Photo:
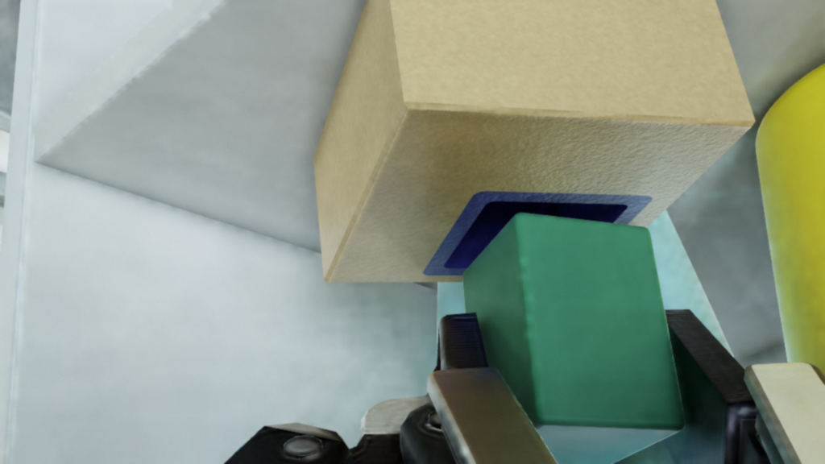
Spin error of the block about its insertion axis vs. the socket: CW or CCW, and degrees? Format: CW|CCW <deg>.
CW 3.2

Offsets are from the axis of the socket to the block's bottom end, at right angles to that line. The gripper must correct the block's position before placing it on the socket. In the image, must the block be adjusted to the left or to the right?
To the left

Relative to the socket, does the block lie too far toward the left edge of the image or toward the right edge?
It lies too far toward the right edge.

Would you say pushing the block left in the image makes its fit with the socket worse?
No

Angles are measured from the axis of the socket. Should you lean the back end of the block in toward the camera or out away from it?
away

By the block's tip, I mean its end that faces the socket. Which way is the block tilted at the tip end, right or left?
Right

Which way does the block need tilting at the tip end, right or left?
Left
